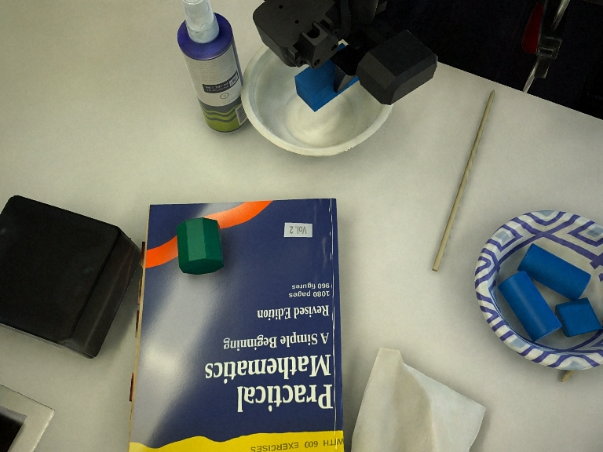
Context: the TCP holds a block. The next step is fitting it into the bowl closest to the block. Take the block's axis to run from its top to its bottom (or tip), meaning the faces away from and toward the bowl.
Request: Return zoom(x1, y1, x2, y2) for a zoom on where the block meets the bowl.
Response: zoom(160, 0, 480, 320)
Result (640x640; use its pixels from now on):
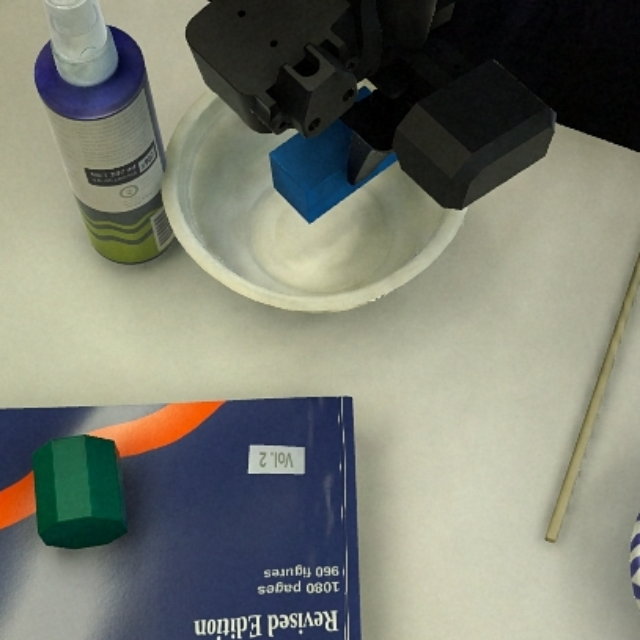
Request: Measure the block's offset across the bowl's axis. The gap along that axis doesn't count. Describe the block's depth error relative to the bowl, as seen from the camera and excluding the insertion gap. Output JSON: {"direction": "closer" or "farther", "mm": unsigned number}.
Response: {"direction": "closer", "mm": 1.7}
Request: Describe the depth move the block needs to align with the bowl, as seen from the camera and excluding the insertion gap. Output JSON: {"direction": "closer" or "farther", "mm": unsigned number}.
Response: {"direction": "farther", "mm": 1.7}
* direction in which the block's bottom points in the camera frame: [0.07, 0.37, 0.92]
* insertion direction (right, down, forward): [0.06, 0.39, 0.92]
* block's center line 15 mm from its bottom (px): (336, 155)
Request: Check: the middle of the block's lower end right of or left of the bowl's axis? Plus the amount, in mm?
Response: 11.2 mm right
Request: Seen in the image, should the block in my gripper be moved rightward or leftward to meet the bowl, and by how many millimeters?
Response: Leftward, 11.2 mm
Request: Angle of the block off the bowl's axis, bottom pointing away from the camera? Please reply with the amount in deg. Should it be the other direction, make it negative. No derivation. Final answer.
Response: +1
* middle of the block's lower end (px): (337, 172)
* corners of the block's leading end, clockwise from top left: (273, 187), (365, 120), (402, 157), (309, 225)
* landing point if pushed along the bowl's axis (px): (338, 175)
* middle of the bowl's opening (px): (315, 173)
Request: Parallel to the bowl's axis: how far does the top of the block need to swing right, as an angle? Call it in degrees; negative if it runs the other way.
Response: +1
